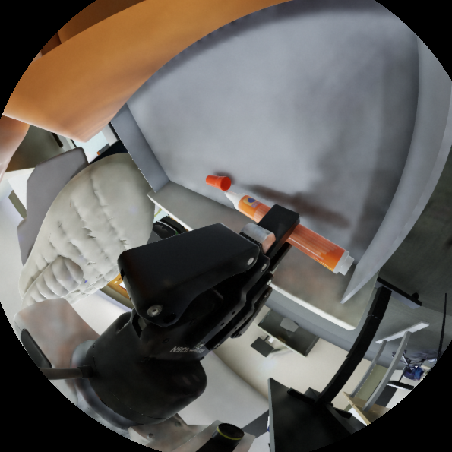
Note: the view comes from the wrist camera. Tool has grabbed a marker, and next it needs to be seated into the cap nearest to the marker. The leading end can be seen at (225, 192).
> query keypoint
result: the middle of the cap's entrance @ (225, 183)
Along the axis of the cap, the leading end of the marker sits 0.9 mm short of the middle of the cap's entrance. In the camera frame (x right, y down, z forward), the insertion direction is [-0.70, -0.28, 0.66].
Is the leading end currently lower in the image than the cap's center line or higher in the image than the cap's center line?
lower
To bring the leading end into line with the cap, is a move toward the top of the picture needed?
yes
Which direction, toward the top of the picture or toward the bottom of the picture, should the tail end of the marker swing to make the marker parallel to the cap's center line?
up
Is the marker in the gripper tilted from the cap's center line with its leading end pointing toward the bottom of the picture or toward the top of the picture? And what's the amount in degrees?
up, 9 deg
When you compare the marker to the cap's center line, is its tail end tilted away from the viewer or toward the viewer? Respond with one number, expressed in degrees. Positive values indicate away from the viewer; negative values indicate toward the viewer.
-1
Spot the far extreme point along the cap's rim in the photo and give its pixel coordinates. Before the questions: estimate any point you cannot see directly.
(230, 185)
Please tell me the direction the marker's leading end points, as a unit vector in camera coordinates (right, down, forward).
[-0.63, -0.42, 0.65]
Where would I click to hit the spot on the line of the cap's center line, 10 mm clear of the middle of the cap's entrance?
(232, 185)
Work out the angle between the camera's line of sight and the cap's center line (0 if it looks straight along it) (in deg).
43 deg
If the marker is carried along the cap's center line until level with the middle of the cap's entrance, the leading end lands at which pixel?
(224, 192)
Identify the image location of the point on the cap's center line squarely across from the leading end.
(226, 184)
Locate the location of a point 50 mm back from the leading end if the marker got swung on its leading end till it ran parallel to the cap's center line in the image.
(266, 205)
